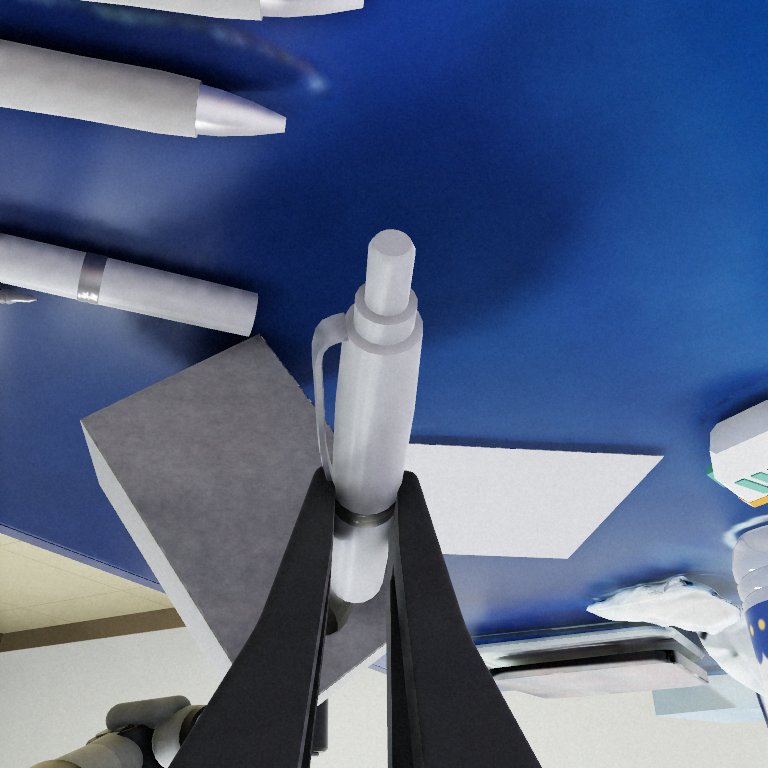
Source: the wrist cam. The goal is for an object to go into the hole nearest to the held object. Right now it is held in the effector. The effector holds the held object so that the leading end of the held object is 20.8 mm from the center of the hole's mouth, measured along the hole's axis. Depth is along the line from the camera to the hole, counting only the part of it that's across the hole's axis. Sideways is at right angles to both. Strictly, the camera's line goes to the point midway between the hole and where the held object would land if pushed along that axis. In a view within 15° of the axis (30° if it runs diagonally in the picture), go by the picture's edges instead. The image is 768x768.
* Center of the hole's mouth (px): (320, 602)
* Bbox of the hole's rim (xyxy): [287, 570, 353, 635]
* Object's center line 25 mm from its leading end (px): (360, 526)
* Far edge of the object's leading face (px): (367, 553)
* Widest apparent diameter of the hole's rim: 67 px
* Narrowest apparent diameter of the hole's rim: 65 px
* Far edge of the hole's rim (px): (336, 573)
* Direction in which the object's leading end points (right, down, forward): [-0.06, 0.58, 0.81]
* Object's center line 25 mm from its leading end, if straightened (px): (378, 536)
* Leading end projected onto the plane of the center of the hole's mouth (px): (341, 602)

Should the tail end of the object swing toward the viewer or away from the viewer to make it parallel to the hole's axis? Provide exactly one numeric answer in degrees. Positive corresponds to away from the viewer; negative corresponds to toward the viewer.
-1

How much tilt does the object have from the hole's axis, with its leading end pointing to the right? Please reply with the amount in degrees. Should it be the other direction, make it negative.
9

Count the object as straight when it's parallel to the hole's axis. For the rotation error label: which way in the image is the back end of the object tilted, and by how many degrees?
Left, 9°

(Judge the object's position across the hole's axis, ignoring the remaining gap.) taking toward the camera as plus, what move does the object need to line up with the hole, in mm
+2.2 mm

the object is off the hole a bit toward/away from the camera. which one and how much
away, 2.2 mm

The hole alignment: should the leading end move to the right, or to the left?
Left

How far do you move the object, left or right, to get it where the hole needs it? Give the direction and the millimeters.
4.3 mm left
